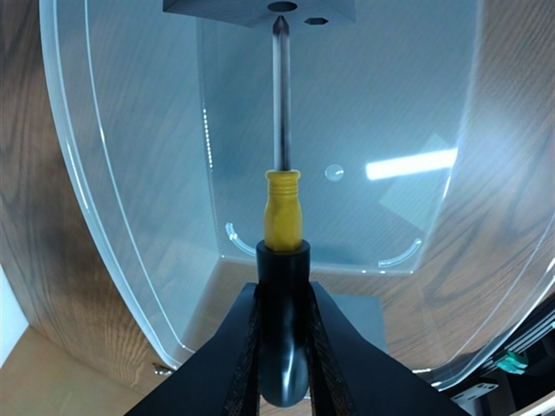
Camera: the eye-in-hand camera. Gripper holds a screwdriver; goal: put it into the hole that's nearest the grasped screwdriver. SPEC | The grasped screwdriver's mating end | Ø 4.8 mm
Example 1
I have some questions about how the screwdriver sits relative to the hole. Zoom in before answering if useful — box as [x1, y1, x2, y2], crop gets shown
[200, 0, 350, 150]
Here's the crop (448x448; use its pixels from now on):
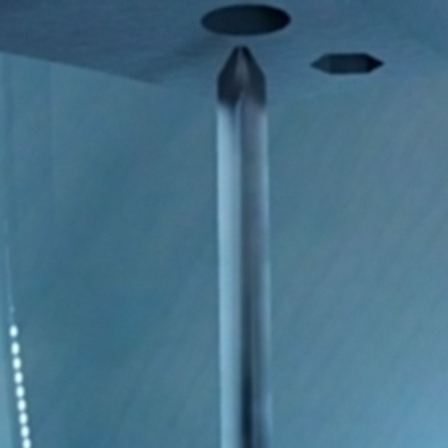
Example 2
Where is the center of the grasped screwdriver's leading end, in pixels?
[241, 46]
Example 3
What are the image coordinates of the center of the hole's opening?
[245, 20]
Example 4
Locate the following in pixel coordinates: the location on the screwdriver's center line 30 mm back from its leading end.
[245, 324]
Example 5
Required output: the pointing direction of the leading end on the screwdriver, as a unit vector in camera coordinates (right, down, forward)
[-0.01, -0.97, -0.23]
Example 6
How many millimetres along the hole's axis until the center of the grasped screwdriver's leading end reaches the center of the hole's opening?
3.0 mm
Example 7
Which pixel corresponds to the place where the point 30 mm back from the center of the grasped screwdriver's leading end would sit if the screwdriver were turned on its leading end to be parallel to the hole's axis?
[250, 326]
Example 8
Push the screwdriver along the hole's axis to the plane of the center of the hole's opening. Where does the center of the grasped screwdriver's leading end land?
[240, 21]
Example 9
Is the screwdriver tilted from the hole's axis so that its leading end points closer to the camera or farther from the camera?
Farther
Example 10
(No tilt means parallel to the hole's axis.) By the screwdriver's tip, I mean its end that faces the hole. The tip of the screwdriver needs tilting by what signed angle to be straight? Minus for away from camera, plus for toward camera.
+5°
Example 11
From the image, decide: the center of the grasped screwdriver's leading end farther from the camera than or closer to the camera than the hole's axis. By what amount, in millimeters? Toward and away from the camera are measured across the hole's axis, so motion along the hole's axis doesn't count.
Farther, 0.2 mm
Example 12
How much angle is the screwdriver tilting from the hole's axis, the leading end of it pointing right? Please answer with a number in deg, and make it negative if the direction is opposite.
+1
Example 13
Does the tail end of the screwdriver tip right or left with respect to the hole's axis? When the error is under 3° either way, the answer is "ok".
ok
